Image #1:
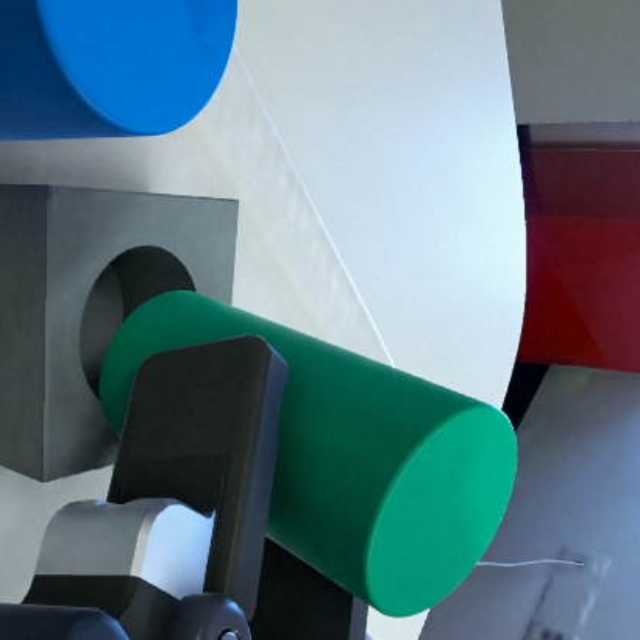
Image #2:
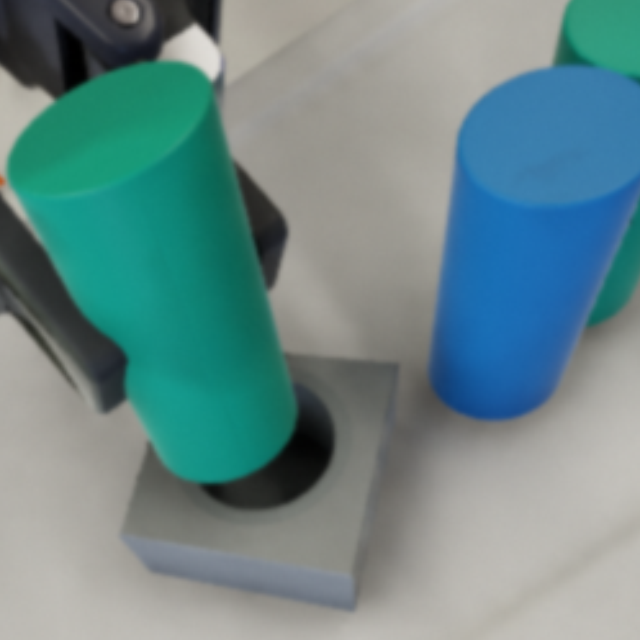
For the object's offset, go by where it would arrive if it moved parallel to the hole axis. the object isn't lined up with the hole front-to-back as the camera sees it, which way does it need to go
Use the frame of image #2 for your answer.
forward, toward the camera

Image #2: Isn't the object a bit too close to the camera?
No

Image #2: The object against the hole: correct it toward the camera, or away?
toward the camera

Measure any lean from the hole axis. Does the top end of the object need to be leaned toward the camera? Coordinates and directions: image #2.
Yes

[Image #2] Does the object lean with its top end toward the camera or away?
away

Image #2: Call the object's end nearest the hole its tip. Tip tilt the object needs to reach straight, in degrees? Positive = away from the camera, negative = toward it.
+12°

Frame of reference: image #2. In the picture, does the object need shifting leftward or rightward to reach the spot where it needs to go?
It needs shifting rightward.

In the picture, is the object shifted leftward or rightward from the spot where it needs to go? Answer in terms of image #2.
It's shifted leftward.

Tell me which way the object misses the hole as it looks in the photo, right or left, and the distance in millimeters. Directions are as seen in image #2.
Left, 6 millimeters

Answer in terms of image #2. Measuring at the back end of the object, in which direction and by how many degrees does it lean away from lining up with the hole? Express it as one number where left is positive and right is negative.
+2°
